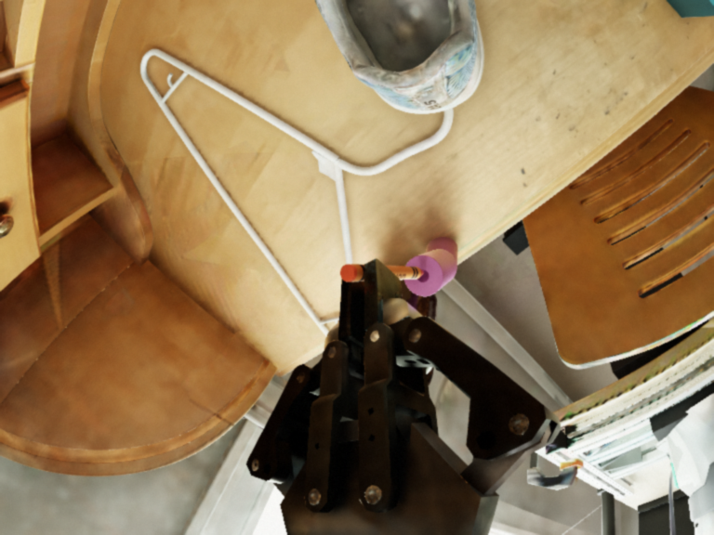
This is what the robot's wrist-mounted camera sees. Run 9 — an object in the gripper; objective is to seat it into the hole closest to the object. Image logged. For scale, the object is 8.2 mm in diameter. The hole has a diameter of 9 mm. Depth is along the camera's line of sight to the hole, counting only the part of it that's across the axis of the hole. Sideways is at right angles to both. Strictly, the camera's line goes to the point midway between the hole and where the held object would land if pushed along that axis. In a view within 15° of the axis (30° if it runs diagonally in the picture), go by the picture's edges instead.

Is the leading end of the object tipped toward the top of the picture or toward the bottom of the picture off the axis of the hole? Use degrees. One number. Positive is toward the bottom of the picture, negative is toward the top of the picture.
+10

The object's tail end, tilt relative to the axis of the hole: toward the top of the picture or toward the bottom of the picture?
up

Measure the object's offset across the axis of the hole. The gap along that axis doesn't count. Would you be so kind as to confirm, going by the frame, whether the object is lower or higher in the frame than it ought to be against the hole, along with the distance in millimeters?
Higher, 2.4 mm

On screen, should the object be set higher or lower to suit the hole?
lower
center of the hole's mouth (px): (422, 276)
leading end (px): (421, 272)
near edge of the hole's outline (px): (428, 273)
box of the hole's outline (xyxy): [416, 269, 429, 282]
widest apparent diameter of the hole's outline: 13 px
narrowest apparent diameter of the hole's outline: 12 px
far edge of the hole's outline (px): (417, 278)
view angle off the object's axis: 22 deg
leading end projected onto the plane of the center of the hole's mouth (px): (422, 272)
